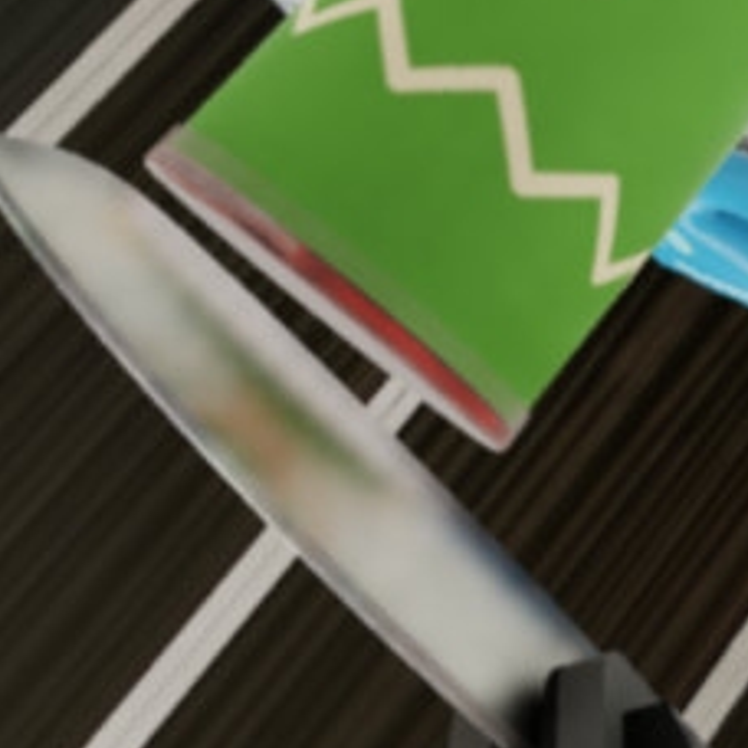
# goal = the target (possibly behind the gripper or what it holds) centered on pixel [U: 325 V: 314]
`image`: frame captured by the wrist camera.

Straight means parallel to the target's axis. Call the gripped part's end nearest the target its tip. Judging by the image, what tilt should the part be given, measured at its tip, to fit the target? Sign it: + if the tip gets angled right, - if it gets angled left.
-6°
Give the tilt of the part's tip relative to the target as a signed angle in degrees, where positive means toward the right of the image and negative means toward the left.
+6°
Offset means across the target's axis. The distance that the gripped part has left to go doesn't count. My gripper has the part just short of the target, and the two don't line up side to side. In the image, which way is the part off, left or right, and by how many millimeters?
Right, 18.0 mm
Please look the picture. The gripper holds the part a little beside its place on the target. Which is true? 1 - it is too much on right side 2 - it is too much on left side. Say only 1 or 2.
1
